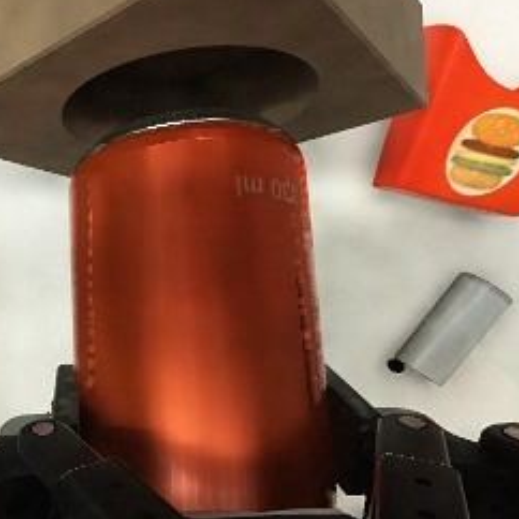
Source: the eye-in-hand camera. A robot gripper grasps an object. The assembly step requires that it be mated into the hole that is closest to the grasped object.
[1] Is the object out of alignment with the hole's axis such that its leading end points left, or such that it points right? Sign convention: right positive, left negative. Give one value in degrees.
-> -1

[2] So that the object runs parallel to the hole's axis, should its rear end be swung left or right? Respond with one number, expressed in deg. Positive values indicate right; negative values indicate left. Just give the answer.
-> -1

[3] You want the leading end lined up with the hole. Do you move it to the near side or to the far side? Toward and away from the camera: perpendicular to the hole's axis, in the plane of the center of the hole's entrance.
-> Near side

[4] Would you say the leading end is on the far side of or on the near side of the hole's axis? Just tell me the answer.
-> Far side

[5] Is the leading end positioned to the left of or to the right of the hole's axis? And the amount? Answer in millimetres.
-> 1.7 mm left

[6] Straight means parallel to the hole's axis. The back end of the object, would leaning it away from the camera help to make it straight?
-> Yes
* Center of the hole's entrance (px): (183, 111)
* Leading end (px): (179, 151)
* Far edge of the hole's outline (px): (184, 151)
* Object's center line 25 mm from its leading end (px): (184, 234)
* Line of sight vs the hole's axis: 68 degrees
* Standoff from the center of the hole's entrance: 6.9 mm
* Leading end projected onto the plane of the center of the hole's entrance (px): (178, 128)
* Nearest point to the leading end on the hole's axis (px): (184, 136)
